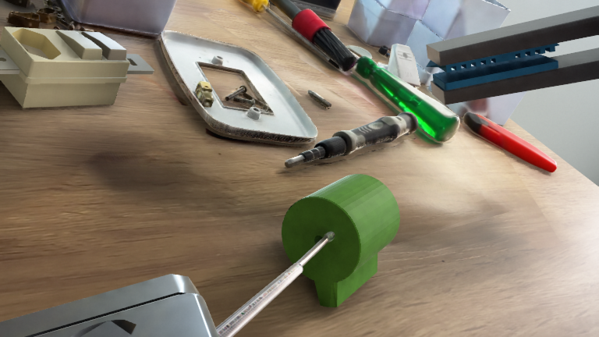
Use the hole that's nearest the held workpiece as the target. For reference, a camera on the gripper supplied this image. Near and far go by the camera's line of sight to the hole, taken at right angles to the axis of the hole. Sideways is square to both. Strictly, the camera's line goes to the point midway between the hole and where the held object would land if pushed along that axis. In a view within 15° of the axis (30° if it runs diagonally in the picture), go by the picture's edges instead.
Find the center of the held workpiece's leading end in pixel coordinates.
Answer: (331, 234)
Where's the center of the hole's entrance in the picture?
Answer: (319, 240)
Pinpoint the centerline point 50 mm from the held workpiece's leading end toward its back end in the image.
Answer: (275, 284)
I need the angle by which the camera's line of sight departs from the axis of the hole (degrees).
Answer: 35°
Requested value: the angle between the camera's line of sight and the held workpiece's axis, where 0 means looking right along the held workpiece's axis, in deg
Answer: 34°
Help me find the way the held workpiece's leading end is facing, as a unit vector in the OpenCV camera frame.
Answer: [0.46, -0.28, 0.84]
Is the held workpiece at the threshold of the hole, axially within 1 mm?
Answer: yes
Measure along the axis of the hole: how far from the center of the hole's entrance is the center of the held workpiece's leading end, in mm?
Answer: 0.1 mm
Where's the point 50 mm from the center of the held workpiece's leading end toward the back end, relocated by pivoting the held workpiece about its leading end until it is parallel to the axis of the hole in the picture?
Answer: (268, 275)
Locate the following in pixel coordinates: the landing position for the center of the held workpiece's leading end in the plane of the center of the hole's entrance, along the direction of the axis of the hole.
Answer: (331, 234)
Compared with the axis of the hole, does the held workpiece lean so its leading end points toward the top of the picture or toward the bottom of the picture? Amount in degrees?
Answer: up, 5°
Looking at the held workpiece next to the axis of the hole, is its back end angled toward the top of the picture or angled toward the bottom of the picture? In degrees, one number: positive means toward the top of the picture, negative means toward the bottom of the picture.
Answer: -5
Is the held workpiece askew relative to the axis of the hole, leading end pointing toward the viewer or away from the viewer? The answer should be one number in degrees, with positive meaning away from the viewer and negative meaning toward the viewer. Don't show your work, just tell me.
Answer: 0
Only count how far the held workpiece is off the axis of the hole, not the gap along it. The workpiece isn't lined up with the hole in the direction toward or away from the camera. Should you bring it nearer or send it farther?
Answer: Farther
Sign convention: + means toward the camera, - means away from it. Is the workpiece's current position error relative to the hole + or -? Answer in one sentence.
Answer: The error is +.
